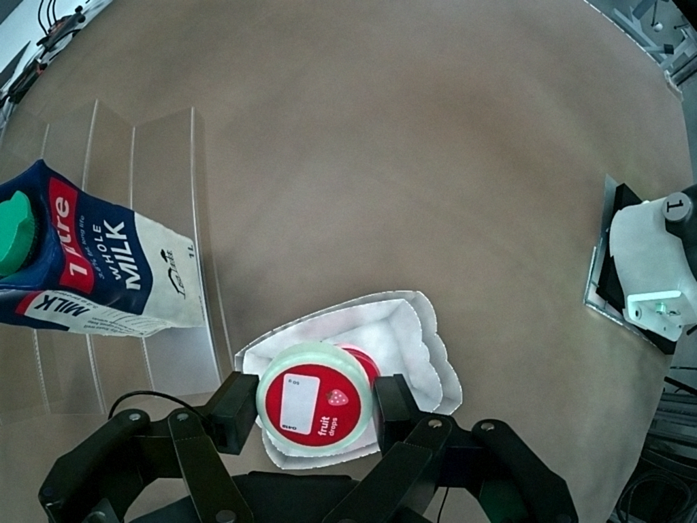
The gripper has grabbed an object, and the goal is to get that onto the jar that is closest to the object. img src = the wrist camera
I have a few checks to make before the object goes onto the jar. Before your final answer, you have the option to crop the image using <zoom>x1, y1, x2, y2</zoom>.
<zoom>210, 240, 460, 490</zoom>
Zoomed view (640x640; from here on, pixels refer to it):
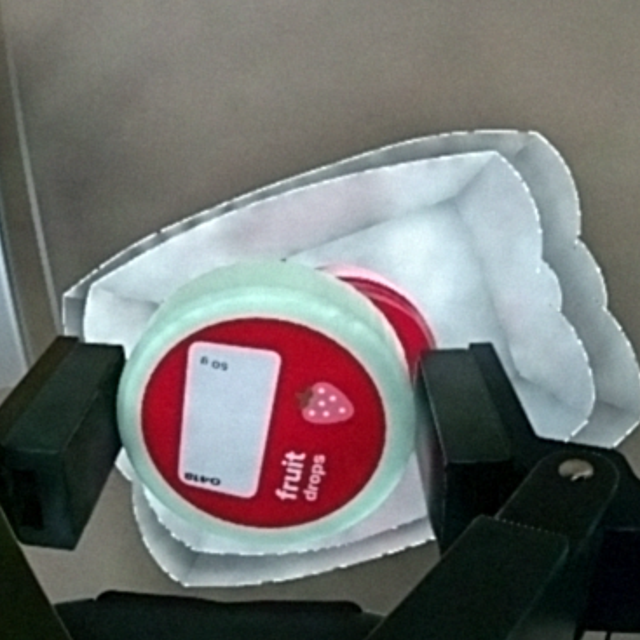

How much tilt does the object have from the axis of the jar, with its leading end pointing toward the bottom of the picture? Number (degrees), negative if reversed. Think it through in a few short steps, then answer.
Leading end at (270, 389)
10 mm back along its center line: (266, 411)
If it were straight, that would be at (268, 400)
The difference has a component of 11.2 px toward the bottom of the picture
At about 5.03 px/mm, that's 11.2 / 5.03 = 2.2 mm
Its rear end leans asin(2.2 / 10) = 13° that way, so its leading end points toward the top of the picture
=> -13

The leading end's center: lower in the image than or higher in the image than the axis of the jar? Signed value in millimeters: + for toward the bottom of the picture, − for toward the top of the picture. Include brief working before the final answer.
Leading end at (270, 389), jar at (350, 388)
Gap along the axis ≈ 40.6 mm
Pushed straight on, it lands at (276, 354)
Its miss has a component of 33.4 px toward the top of the picture
Scale that way ≈ 3.86 px/mm
Offset = 33.4 / 3.86 = 8.7 mm
=> -8.7
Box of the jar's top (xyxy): [255, 295, 445, 476]
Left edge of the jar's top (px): (253, 387)
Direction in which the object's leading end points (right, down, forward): [-0.03, -0.04, 1.00]
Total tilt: 13 degrees
